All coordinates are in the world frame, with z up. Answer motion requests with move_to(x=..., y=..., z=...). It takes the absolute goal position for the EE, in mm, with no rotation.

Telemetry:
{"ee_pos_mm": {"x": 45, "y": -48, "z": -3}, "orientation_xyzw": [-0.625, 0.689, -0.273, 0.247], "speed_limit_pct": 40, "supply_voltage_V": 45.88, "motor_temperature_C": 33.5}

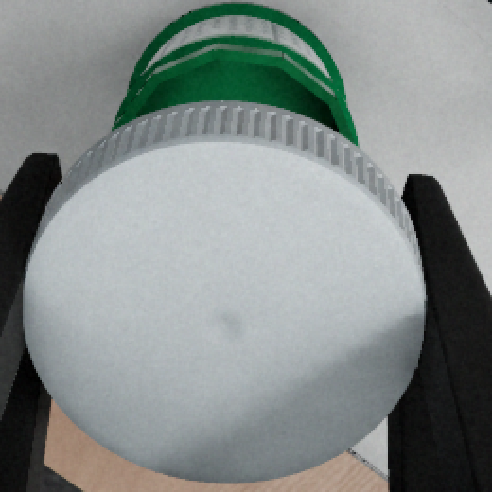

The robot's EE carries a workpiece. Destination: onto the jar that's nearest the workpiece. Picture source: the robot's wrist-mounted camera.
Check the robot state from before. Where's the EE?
{"x": 45, "y": -48, "z": -3}

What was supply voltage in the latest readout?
45.88 V

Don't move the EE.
move_to(x=45, y=-48, z=-3)
